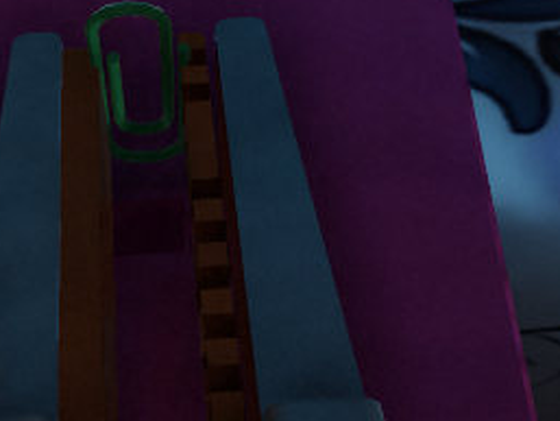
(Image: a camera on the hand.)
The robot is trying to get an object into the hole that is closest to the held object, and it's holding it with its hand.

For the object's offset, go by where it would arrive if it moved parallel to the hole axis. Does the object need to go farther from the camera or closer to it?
Closer to the camera, by 6.1 mm.
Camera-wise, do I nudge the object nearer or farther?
nearer
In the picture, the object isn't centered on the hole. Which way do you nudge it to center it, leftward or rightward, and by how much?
Leftward, 2.8 mm
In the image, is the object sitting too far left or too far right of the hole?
Right
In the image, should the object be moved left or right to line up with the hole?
Left
